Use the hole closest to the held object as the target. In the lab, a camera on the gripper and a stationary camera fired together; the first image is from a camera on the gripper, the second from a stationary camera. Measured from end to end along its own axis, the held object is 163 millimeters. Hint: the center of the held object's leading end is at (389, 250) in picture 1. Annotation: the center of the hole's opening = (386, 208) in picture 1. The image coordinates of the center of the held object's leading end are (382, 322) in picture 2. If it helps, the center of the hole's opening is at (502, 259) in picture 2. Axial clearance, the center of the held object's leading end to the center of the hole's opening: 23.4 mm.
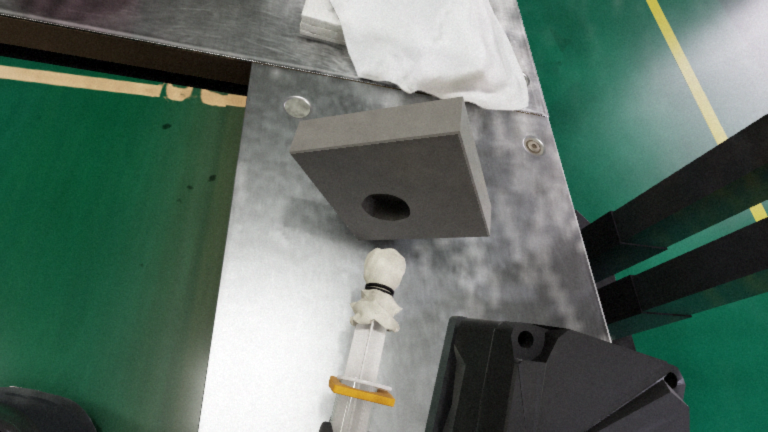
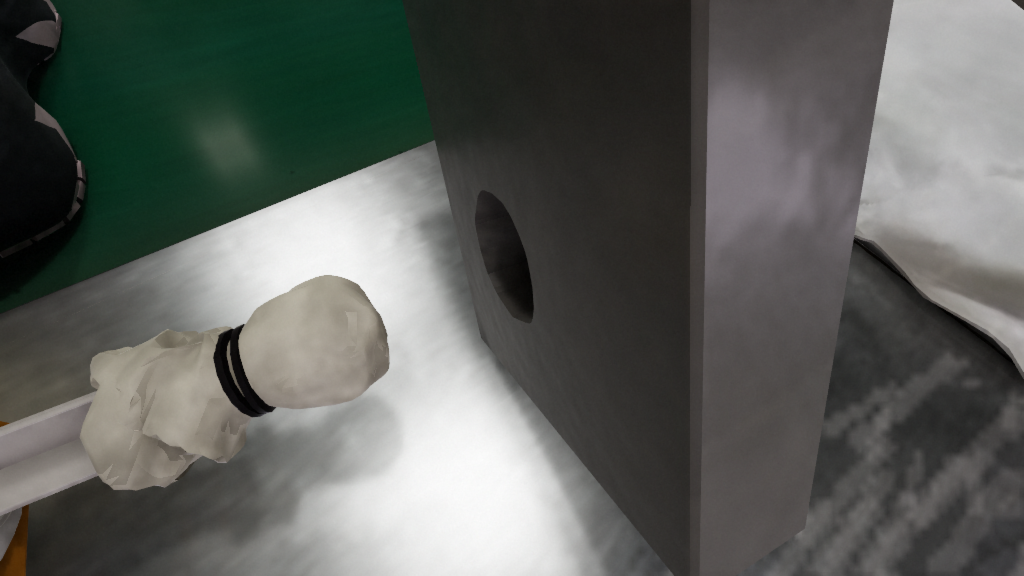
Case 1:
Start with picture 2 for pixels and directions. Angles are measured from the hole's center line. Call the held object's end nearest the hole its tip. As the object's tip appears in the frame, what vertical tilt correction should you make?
Tip tilted down
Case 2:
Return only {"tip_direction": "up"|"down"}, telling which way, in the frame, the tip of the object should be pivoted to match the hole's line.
{"tip_direction": "down"}
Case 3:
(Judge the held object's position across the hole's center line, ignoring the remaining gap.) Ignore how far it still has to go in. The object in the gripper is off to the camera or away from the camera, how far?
To the camera, 4 mm.
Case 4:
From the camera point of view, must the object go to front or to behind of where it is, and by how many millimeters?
To behind, 4 mm
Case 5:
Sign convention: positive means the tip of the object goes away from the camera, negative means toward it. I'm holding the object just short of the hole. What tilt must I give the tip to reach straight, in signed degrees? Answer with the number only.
7
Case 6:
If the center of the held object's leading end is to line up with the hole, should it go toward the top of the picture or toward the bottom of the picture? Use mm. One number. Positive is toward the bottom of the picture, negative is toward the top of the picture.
-4
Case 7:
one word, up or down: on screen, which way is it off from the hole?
down
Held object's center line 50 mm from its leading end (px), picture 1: (365, 358)
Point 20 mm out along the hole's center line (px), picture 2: (394, 294)
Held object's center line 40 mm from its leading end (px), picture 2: (109, 429)
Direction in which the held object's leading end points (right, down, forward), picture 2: [0.91, -0.37, 0.19]
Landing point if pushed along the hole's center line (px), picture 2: (514, 276)
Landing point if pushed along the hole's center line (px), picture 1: (396, 209)
